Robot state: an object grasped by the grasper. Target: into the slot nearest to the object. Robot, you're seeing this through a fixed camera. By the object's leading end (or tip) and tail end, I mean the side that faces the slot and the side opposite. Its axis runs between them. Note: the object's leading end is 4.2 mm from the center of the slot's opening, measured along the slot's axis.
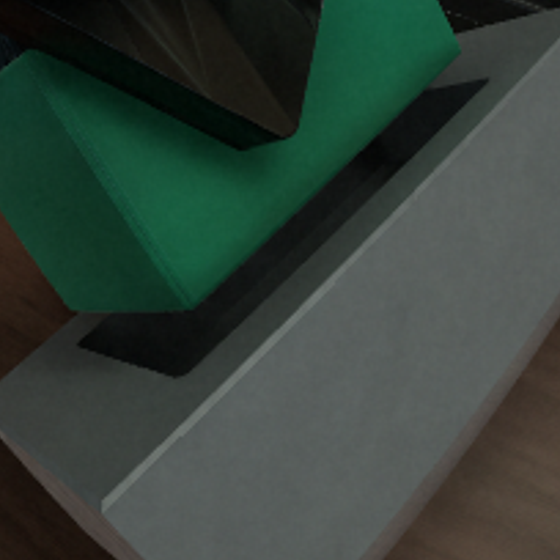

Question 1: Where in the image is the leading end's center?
(282, 172)
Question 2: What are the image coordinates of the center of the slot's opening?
(291, 205)
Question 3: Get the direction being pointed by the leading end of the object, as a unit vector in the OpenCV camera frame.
[0.48, 0.82, 0.31]
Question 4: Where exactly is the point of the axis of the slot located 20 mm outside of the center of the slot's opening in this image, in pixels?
(212, 73)
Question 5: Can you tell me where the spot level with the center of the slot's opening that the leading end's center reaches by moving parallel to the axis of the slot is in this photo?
(297, 198)
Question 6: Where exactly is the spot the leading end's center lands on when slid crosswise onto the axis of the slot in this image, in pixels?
(275, 179)
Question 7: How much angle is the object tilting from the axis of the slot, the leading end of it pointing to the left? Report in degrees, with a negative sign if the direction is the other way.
0.5
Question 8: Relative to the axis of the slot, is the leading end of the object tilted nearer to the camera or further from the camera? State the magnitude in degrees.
nearer, 1.3°
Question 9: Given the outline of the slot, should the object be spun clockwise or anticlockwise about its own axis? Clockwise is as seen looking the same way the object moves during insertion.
clockwise
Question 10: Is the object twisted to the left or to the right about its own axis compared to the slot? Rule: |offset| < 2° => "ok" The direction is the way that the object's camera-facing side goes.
right
